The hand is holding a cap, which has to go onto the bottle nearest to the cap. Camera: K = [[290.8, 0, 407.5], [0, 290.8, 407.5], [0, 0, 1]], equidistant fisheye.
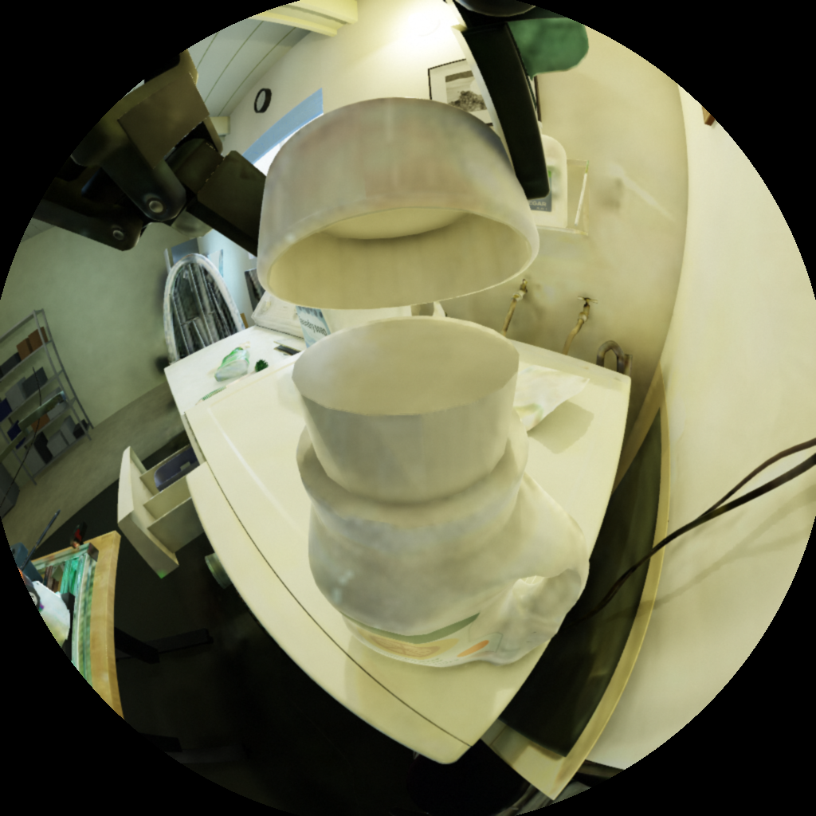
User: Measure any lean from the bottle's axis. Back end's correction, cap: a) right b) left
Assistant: a
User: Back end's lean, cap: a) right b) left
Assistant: b
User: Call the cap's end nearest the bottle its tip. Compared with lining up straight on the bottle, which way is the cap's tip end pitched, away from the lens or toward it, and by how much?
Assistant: Toward the lens, 28.5°
